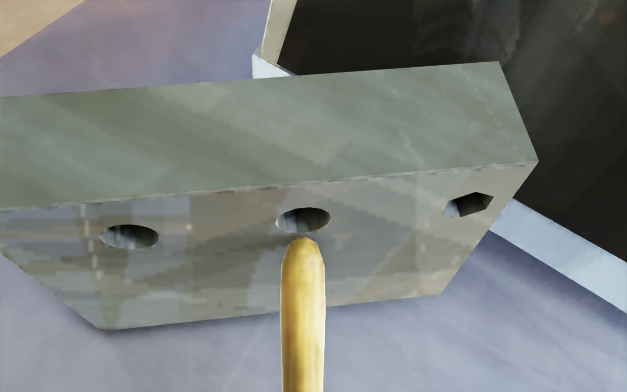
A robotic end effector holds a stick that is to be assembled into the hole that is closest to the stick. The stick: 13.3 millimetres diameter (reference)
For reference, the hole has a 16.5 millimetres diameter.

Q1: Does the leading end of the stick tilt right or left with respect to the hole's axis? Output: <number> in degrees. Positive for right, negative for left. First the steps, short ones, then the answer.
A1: Leading end at [302, 238]
30 mm back along its center line: [302, 335]
If it were straight, that would be at [314, 334]
The difference has a component of 11.6 px left
At about 3.54 px/mm, that's 11.6 / 3.54 = 3.3 mm
Its rear end leans asin(3.3 / 30) = 6° that way, so its leading end points right
Answer: 6
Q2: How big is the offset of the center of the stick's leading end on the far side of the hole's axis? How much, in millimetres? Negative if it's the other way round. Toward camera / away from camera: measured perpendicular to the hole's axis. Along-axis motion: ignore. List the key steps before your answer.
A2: Leading end at [302, 238], hole at [303, 220]
Gap along the axis ≈ 1.2 mm
Pushed straight in, it lands at [302, 235]
Its miss has a component of 14.5 px farther from the camera
Scale that way ≈ 1.43 px/mm
Offset = 14.5 / 1.43 = 10.1 mm
Answer: 10.1
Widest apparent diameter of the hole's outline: 56 px
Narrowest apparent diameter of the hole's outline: 25 px
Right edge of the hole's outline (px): [330, 217]
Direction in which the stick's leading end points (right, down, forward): [-0.01, -0.86, 0.50]
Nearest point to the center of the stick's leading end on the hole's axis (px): [303, 224]
